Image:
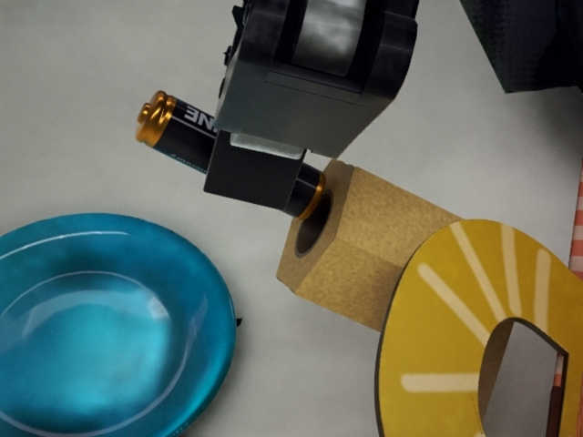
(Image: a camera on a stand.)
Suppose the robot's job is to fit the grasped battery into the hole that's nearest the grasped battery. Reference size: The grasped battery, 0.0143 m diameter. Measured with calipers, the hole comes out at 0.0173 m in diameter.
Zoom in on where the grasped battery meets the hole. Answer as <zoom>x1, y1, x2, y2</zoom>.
<zoom>120, 90, 360, 330</zoom>
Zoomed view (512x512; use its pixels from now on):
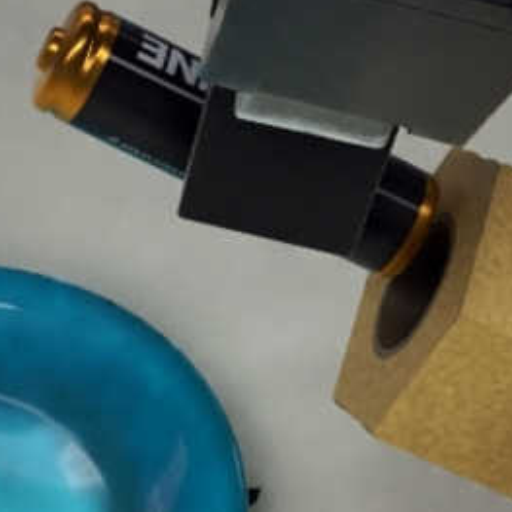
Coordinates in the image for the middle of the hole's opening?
(413, 285)
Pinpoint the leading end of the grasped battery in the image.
(413, 229)
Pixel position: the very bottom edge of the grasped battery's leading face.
(387, 281)
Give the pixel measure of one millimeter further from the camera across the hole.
2.6
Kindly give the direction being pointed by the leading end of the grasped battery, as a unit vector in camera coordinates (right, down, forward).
[0.86, 0.42, 0.28]
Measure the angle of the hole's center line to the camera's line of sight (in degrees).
72°
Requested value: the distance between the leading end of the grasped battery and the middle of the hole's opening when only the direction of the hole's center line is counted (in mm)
2 mm
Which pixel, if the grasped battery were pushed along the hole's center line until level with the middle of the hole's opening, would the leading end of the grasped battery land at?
(425, 235)
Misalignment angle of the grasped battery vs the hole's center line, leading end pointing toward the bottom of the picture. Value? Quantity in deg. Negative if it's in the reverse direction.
1
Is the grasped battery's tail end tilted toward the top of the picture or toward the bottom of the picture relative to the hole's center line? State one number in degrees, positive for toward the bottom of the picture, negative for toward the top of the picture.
-1
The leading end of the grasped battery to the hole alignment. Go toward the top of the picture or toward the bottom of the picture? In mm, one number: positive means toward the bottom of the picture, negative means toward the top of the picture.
6
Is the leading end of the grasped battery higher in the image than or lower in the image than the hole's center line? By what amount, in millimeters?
Higher, 6 mm
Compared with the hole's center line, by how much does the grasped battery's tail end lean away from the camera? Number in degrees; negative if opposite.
0
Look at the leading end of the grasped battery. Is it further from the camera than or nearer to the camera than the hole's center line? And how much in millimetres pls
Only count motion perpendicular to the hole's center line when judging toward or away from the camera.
Further, 4 mm
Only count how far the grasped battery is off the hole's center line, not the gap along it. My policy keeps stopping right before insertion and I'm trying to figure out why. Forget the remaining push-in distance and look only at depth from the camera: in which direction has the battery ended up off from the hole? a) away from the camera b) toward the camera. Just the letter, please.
a
